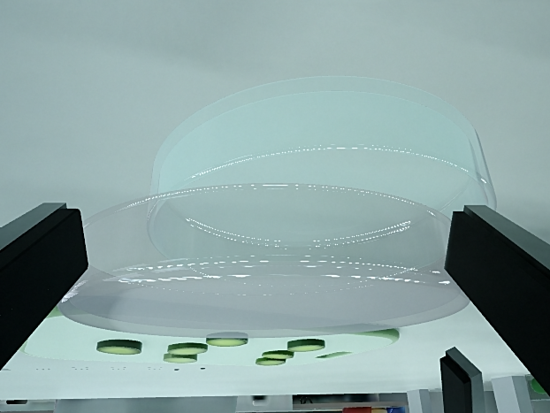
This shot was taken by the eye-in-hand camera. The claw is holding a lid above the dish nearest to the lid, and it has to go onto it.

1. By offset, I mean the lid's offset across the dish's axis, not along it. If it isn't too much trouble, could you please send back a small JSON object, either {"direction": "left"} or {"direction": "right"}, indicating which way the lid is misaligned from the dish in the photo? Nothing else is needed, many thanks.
{"direction": "left"}

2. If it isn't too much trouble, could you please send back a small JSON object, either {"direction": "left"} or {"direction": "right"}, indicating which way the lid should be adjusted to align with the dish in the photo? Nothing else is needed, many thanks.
{"direction": "right"}

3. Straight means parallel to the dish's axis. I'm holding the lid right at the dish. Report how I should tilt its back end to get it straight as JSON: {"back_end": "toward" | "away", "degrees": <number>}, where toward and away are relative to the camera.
{"back_end": "toward", "degrees": 4}

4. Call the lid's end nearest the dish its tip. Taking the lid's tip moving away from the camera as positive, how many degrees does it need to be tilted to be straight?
4°

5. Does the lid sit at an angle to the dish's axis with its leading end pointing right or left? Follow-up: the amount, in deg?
Right, 1 deg
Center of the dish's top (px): (318, 241)
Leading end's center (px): (267, 260)
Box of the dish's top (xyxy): [146, 145, 496, 288]
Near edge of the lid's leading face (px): (246, 181)
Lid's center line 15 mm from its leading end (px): (268, 312)
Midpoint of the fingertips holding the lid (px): (268, 238)
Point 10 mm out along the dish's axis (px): (320, 273)
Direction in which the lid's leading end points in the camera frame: [-0.03, -0.93, 0.37]
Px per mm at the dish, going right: 3.4
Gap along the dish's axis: 5 mm
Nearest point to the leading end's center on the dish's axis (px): (319, 258)
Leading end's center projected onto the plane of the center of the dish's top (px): (267, 243)
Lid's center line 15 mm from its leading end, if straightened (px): (268, 311)
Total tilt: 5 deg
